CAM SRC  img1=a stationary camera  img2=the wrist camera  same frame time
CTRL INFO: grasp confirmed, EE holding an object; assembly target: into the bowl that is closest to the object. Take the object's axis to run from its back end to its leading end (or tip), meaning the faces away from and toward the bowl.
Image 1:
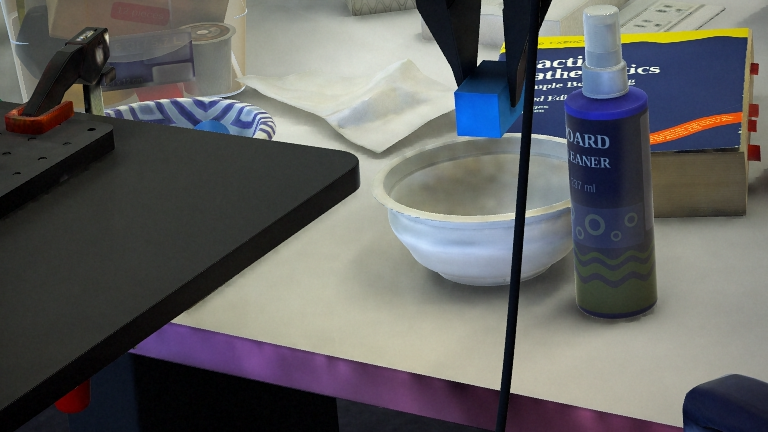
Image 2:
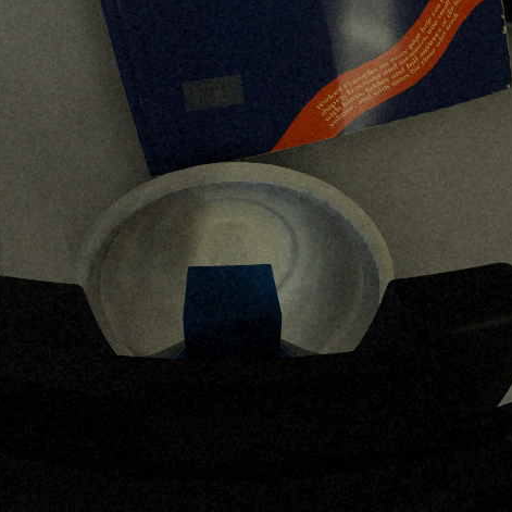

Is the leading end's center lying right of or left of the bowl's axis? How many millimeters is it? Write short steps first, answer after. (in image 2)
Leading end at (230, 327), bowl at (233, 314)
Gap along the axis ≈ 31.1 mm
Pushed straight in, it lands at (228, 283)
Its miss has a component of 3.5 px left
Scale that way ≈ 2.19 px/mm
Offset = 3.5 / 2.19 = 1.6 mm
Answer: left, 1.6 mm
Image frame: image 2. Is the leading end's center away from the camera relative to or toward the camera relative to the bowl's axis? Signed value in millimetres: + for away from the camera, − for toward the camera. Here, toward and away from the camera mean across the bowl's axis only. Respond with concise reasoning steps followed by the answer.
Image 2: leading end at (230, 327), bowl at (233, 314)
Image 1: leading end at (493, 120), bowl at (490, 175)
Let g be the gap along the axis, d the offset away from image 2's camera, and s the offset to the right in image 2
s ≈ -1.6 mm
In image 2 it looks 4.9 mm out along the axis: 0.63 g + 0.78 d = 4.9
In image 1 it looks 35.6 mm out along the axis: 0.93 g - 0.34 d - 0.11 s = 35.6
Solving: g = 31.2 mm, d = -18.9 mm
Answer: -18.9
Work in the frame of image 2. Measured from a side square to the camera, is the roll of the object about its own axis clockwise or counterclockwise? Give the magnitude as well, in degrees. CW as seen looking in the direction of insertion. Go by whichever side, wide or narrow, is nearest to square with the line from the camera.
clockwise, 1 degree
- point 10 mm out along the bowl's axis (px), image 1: (489, 161)
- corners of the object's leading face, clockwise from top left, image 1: (485, 102), (529, 104), (501, 138), (457, 136)
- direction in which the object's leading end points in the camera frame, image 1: [0.08, 0.92, 0.38]
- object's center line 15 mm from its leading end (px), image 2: (232, 353)
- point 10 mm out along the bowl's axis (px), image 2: (234, 328)
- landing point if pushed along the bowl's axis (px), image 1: (496, 165)
